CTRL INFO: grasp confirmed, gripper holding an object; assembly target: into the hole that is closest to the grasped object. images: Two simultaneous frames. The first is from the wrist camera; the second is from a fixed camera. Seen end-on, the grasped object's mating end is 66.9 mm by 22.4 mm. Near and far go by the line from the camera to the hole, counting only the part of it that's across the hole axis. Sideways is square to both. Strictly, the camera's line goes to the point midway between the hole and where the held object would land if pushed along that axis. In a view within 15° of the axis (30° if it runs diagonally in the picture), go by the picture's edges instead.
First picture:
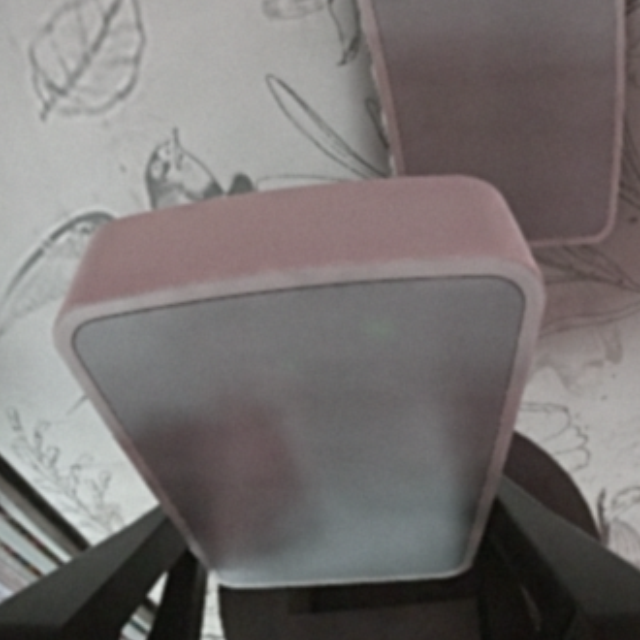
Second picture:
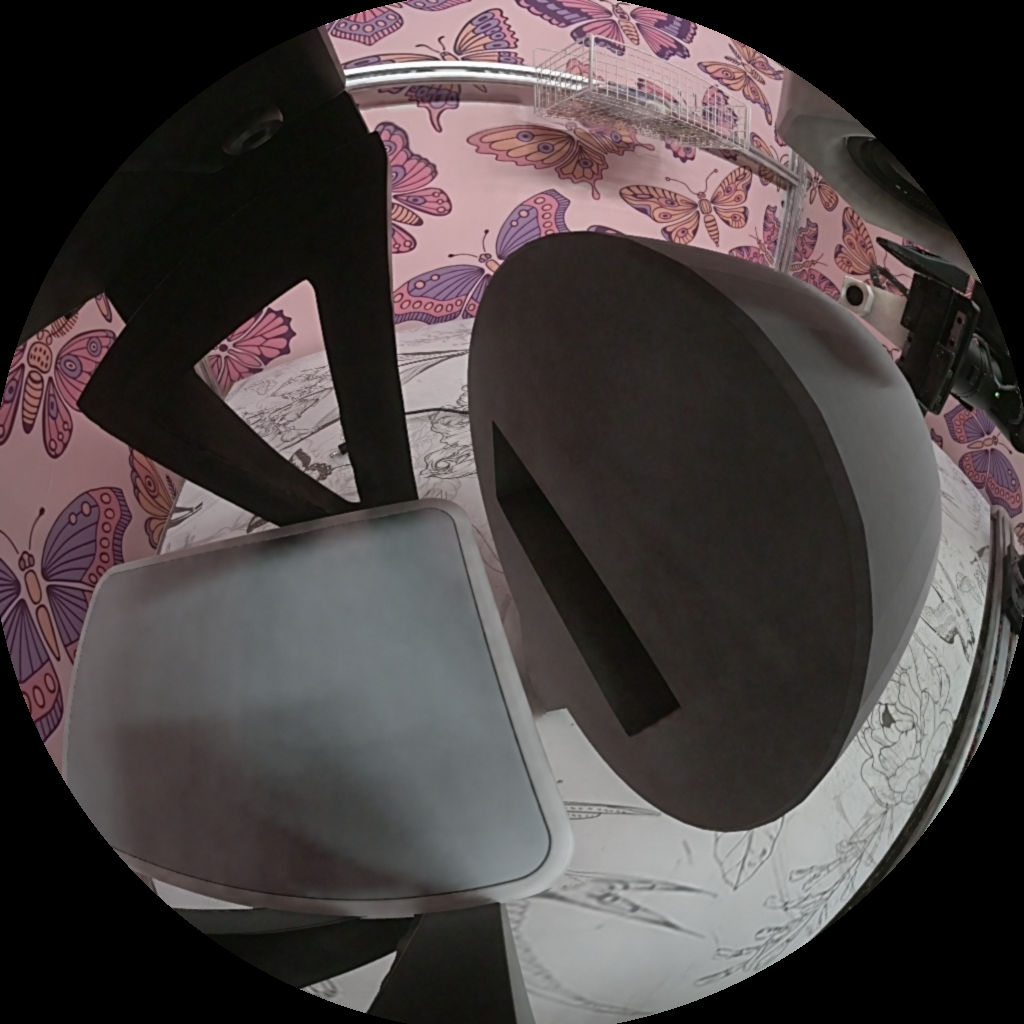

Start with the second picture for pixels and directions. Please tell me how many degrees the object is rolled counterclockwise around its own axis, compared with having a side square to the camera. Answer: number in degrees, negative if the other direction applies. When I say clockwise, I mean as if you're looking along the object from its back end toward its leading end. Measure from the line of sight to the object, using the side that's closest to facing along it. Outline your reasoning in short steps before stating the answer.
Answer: Across its leading end, its midline runs from (468, 537) to (568, 844)
Square to the camera, that would run from (467, 513) to (557, 831)
So it's rolled about 16° counterclockwise
Final answer: 16
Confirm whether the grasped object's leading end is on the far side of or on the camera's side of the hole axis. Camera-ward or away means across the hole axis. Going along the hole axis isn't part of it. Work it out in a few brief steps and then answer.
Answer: The second picture: leading end at (509, 673), hole at (557, 569)
The first picture: leading end at (341, 546), hole at (407, 560)
Let g be the gap along the axis, d the offset away from the second picture's camera, and s the offset downward in the second picture
s ≈ 14.6 mm
In the second picture it looks 13.5 mm out along the axis: 0.95 g + 0.32 d - 0.03 s = 13.5
In the first picture it looks 6.9 mm out along the axis: 0.44 g + 0.8 d + 0.41 s = 6.9
Solving: g = 17.5 mm, d = -8.5 mm
Final answer: camera's side
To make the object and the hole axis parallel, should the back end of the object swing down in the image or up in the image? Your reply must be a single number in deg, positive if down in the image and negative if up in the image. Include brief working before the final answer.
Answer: Leading end at (509, 673)
50 mm back along its center line: (240, 713)
If it were straight, that would be at (250, 743)
The difference has a component of 31.9 px up in the image
At about 5.49 px/mm, that's 31.9 / 5.49 = 5.8 mm
Its back end leans asin(5.8 / 50) = 7° that way, so its leading end points down in the image
Final answer: 7
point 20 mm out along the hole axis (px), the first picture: (401, 528)
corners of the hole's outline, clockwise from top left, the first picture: (289, 532), (520, 506), (536, 591), (287, 615)
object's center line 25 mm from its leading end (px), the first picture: (333, 501)
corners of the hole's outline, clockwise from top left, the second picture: (492, 418), (685, 713), (628, 739), (496, 499)
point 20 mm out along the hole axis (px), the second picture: (463, 603)
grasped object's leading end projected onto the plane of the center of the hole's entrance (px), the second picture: (601, 633)
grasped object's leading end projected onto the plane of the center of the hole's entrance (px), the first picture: (351, 573)
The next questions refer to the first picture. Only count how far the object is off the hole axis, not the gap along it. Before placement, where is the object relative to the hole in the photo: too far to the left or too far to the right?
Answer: It's too far to the left.
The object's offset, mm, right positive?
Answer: -16.8 mm
